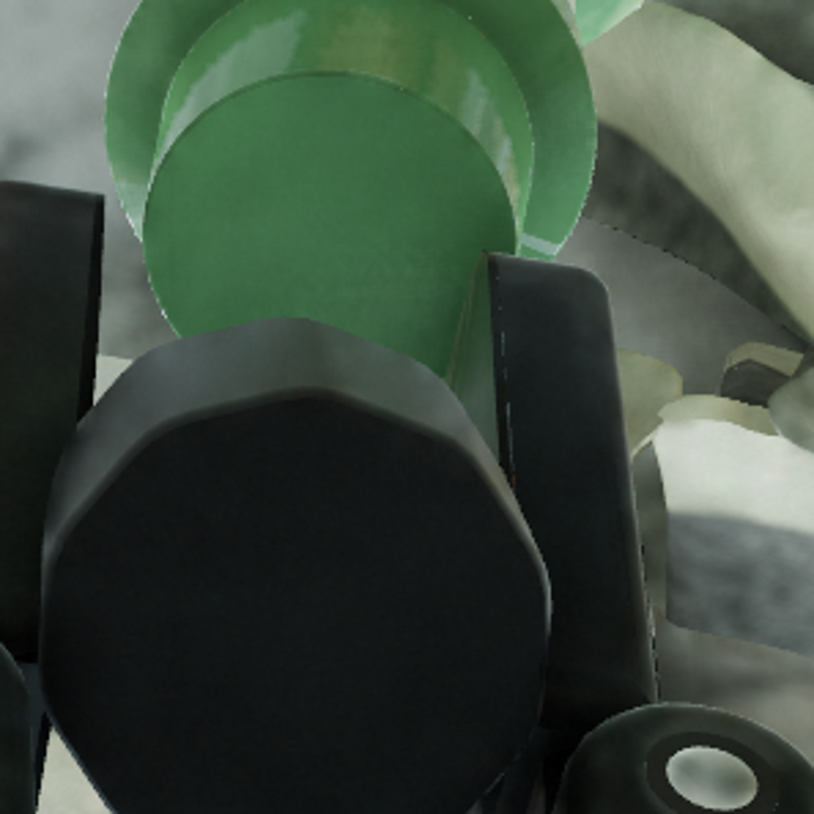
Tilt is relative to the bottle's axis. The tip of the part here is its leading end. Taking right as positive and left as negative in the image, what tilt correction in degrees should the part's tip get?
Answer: 5°
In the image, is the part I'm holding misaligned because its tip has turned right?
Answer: No
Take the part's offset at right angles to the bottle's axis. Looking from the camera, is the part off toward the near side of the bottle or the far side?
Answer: Far side
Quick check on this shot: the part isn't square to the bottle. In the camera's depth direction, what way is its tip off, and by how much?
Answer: Away from the camera, 13°
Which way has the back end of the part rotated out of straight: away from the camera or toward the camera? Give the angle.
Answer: Toward the camera, 13°
